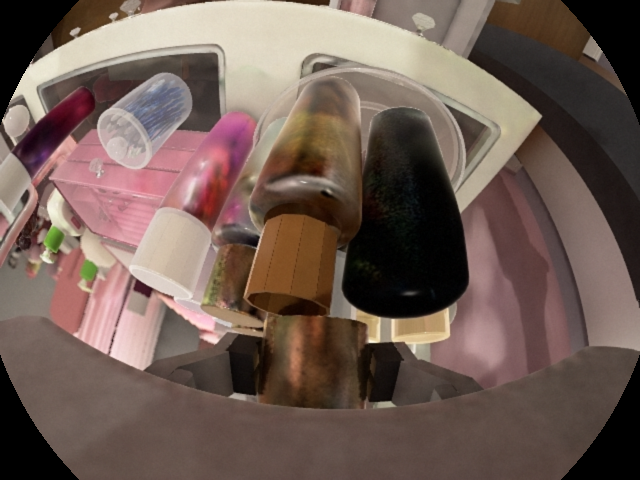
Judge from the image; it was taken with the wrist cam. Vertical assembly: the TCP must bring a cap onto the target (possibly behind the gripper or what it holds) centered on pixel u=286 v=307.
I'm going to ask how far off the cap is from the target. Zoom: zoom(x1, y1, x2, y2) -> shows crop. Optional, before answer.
zoom(160, 200, 440, 480)
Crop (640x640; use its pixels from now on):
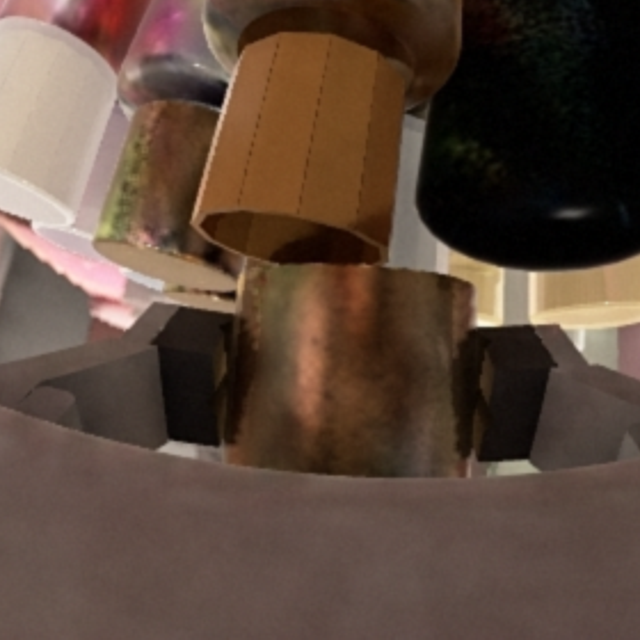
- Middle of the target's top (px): (290, 246)
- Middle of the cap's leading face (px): (358, 288)
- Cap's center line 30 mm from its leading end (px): (347, 463)
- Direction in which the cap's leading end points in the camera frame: [0.05, -0.86, 0.52]
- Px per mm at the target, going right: 5.9
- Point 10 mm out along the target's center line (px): (280, 303)
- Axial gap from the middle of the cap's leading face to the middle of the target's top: 5.2 mm
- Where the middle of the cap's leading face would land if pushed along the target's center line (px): (361, 260)
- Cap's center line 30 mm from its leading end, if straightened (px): (336, 463)
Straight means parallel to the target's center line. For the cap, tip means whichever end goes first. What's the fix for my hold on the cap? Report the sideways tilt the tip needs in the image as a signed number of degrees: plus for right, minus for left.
3°
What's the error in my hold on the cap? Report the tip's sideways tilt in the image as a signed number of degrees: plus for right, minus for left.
-3°
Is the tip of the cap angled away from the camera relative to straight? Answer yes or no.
no
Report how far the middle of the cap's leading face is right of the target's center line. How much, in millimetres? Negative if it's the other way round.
+12.3
